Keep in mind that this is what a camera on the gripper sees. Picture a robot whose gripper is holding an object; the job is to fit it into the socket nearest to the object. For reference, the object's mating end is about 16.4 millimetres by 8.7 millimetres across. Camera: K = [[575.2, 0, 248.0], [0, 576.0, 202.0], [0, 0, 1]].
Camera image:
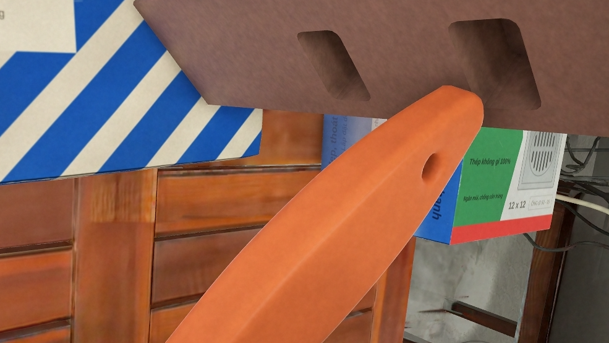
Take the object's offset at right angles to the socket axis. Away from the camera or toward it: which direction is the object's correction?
Toward the camera.
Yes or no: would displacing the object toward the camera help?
Yes
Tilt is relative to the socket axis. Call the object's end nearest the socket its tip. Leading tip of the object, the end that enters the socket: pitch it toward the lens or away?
Away
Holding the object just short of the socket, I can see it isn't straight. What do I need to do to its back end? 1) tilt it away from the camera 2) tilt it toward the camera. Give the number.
2
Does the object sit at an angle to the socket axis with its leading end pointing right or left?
right
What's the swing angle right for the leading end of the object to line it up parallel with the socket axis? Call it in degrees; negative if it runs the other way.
-8
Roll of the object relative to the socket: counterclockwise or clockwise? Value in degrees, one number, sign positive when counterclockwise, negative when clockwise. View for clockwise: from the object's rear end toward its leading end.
-10
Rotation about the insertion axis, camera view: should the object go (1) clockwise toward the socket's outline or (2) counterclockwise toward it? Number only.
2
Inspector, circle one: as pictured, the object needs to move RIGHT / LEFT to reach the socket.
Right
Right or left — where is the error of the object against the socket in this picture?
Left
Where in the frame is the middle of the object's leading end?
(468, 99)
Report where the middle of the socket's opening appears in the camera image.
(494, 67)
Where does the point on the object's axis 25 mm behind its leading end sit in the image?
(376, 198)
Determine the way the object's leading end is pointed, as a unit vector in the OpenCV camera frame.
[0.69, -0.70, 0.18]
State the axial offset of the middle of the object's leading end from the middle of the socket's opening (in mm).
6.6 mm
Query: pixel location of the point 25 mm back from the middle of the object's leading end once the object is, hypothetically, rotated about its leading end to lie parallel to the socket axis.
(397, 206)
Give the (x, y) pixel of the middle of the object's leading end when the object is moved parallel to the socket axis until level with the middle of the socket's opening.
(485, 73)
